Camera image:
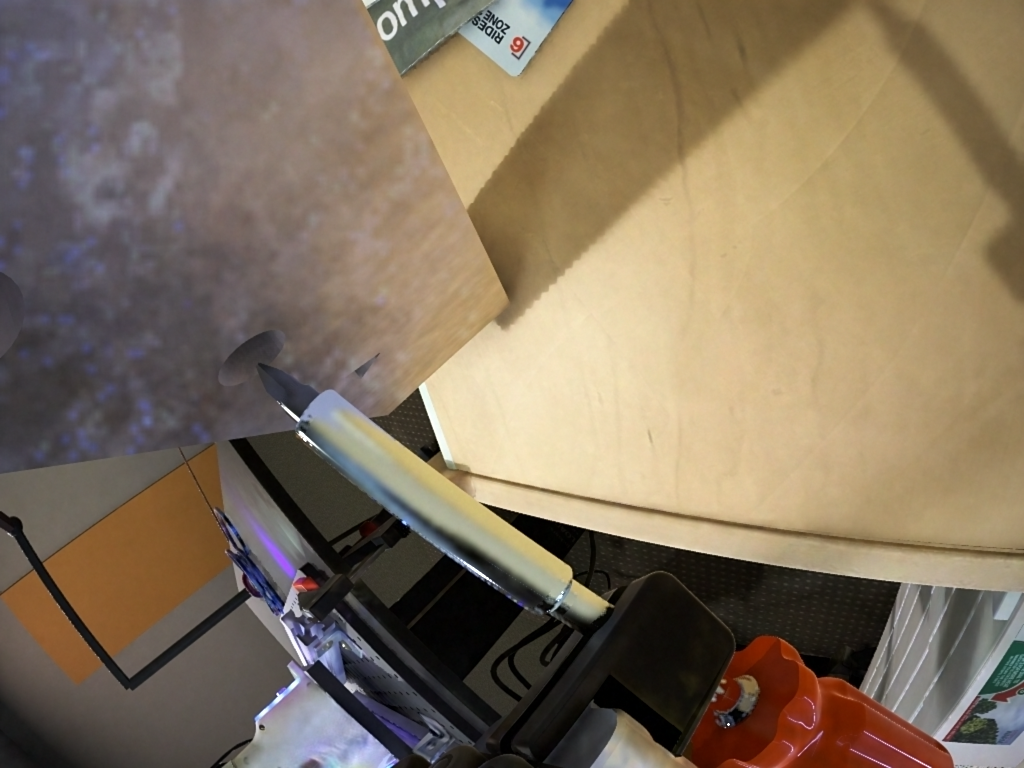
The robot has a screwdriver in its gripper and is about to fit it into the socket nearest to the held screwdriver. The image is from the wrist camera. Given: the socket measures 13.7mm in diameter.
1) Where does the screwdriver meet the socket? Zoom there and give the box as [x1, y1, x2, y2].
[130, 280, 420, 570]
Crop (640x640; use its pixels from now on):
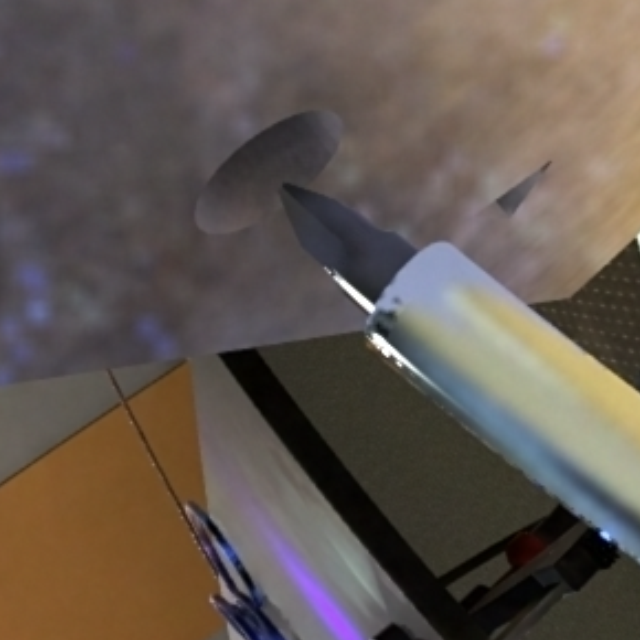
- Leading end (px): (282, 187)
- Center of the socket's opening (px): (270, 173)
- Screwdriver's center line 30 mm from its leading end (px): (593, 443)
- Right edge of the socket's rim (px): (341, 119)
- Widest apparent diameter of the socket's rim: 179 px
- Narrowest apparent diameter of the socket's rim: 73 px
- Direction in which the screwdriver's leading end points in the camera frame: [-0.80, -0.60, 0.00]
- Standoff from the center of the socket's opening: 2 mm
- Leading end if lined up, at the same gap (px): (281, 189)

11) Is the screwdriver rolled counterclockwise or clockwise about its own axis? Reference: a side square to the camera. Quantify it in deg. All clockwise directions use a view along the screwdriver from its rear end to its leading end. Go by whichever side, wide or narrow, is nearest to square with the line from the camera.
Counterclockwise, 8°

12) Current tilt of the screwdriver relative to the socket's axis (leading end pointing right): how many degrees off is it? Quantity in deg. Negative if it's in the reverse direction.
-12
